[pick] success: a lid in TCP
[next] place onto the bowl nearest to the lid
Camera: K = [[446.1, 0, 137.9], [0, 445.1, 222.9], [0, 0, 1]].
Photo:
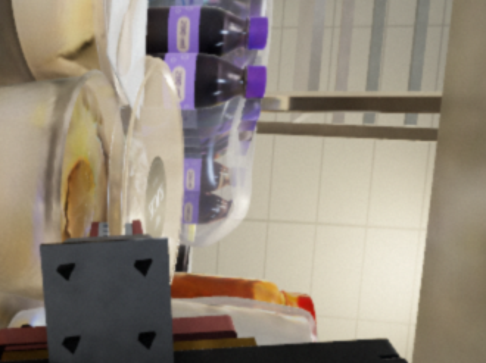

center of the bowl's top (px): (100, 194)
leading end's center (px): (150, 194)
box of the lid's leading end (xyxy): [107, 55, 175, 326]
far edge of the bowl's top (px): (125, 195)
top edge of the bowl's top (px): (106, 74)
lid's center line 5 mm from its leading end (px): (159, 194)
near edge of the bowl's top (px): (59, 193)
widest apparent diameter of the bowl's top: 243 px
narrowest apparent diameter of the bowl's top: 65 px
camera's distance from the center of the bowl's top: 27.4 cm
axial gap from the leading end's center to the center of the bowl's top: 3.24 cm
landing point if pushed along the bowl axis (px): (96, 191)
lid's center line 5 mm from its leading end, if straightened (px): (159, 194)
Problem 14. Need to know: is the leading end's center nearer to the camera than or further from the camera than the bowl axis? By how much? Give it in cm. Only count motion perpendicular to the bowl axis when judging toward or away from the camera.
Hard to tell from this view: probably between 2.30 cm nearer and 0.80 cm nearer. A closer look or another angle would help.
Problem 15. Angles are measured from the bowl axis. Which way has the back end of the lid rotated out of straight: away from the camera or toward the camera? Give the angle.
Toward the camera, 5°
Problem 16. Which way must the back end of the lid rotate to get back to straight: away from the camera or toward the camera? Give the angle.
Away from the camera, 5°
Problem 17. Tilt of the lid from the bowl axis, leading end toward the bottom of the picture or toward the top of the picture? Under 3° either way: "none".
none
